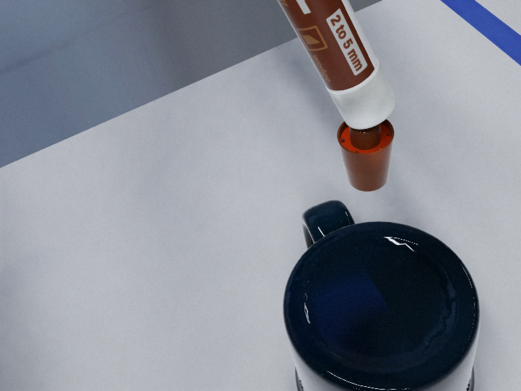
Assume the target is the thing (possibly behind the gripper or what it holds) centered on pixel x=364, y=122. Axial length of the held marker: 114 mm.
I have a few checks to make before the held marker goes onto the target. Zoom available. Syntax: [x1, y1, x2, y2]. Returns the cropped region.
[300, 20, 460, 180]
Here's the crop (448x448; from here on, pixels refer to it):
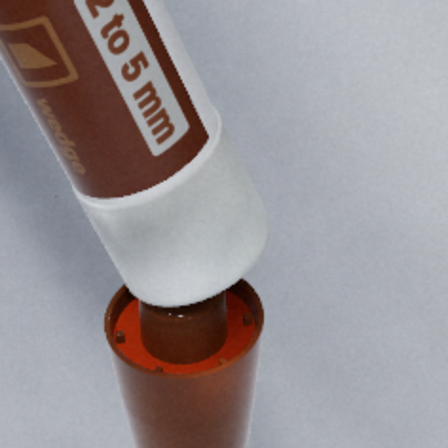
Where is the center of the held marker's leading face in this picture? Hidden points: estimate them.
[197, 252]
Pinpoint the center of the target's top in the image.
[181, 286]
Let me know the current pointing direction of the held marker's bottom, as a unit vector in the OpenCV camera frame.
[0.48, 0.62, 0.62]
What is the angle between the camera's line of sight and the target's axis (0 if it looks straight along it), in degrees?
44
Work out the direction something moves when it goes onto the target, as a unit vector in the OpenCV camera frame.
[0.18, 0.61, 0.77]
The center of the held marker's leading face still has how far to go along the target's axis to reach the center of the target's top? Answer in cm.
0.4 cm
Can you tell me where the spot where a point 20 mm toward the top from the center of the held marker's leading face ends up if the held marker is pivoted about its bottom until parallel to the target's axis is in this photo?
[189, 117]
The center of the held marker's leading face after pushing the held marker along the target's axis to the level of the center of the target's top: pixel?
[198, 276]
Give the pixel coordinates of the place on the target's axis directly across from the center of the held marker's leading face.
[179, 262]
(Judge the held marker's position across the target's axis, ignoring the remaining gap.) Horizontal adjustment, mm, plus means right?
-2 mm
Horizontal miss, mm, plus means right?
2 mm
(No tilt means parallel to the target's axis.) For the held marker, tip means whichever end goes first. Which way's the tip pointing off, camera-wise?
Toward the camera.
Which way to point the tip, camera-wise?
Away from the camera.
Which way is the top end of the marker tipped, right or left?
It's tipped left.
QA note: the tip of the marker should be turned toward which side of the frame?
Left
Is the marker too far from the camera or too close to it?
Too far from the camera, by 2 mm.
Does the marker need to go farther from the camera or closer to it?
Closer to the camera, by 2 mm.
